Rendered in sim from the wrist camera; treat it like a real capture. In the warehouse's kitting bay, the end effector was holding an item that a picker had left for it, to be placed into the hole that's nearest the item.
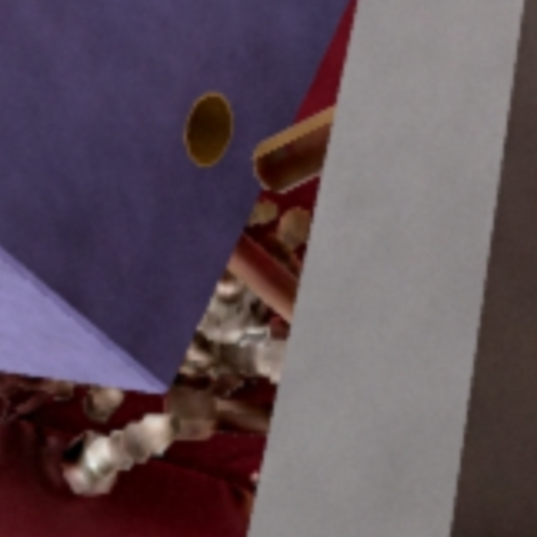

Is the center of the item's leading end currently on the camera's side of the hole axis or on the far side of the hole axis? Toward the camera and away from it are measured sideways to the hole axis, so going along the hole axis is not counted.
Camera's side
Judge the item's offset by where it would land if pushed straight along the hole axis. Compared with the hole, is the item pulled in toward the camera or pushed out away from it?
Pulled in
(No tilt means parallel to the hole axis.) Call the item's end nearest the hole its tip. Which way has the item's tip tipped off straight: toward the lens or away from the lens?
Toward the lens, by 13.0°.
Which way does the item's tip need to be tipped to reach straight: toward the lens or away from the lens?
Away from the lens, by 13.0°.
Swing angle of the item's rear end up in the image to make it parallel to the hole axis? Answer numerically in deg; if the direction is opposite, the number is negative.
-24.6
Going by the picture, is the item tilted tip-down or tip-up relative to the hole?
tip-down
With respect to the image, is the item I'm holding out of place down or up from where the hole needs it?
down
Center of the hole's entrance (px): x=209, y=129
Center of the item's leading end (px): x=261, y=172
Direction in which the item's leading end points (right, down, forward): [-0.82, 0.42, 0.38]
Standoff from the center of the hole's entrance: 7 mm
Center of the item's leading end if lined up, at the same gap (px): x=284, y=131
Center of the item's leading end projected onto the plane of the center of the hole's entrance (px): x=186, y=168
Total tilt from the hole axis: 27.6°
